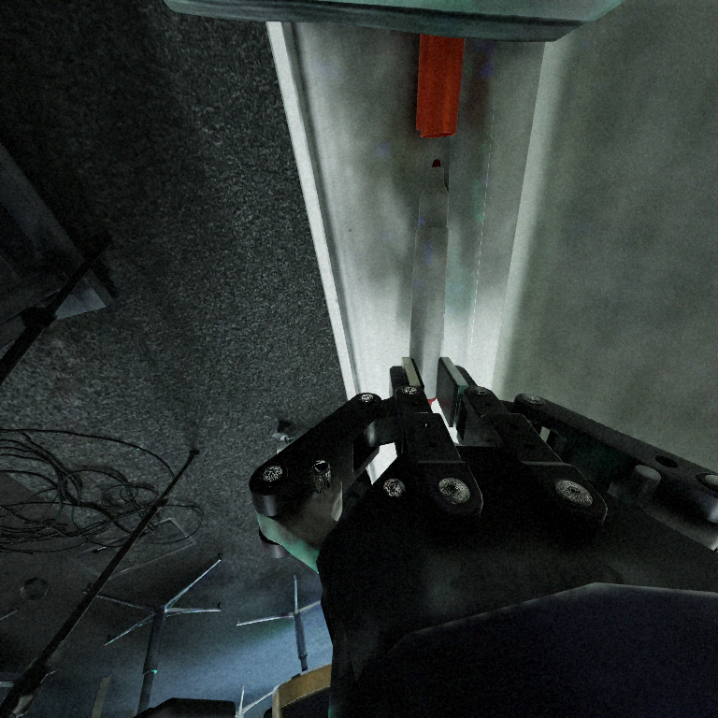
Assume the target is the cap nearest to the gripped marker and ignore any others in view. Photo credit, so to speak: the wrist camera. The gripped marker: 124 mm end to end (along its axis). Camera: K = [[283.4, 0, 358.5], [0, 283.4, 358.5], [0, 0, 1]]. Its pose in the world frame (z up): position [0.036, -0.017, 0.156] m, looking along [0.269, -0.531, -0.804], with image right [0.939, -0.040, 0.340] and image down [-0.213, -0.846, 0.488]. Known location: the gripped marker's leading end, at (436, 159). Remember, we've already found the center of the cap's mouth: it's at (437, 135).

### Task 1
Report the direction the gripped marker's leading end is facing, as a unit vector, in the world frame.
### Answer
[0.13, 0.96, -0.26]

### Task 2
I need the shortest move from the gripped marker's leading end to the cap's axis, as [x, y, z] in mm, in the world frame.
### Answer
[0.8, 0.0, -1.9]

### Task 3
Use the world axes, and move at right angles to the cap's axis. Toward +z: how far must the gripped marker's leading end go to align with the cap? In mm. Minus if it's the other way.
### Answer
-2

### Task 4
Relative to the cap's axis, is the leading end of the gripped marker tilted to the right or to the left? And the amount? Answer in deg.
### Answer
left, 1 degree

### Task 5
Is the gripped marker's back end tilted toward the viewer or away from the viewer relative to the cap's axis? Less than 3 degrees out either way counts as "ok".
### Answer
toward

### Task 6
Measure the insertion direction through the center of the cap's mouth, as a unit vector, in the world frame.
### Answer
[0.00, 1.00, -0.01]

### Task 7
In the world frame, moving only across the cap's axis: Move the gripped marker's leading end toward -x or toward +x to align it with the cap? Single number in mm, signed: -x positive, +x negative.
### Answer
-1

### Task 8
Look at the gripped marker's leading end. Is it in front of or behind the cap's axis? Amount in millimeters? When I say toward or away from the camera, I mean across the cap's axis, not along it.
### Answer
Unclear from this view: somewhere between 10 mm in front and 4 mm behind. I'd look again from closer, or from another side.

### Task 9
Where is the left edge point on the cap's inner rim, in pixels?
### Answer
(422, 136)

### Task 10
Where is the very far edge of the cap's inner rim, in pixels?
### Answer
(437, 137)

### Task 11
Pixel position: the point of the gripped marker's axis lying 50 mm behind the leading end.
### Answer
(429, 271)

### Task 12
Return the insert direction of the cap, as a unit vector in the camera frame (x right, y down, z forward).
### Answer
[-0.04, -0.85, -0.52]

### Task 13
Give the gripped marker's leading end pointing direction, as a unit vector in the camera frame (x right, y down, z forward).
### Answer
[0.00, -0.96, -0.27]

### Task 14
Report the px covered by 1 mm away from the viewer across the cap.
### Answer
0.3

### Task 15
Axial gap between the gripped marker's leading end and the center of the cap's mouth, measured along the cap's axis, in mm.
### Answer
9 mm

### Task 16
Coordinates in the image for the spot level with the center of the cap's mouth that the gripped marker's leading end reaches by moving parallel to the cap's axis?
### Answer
(438, 134)

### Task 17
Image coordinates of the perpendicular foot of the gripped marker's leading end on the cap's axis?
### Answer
(435, 160)
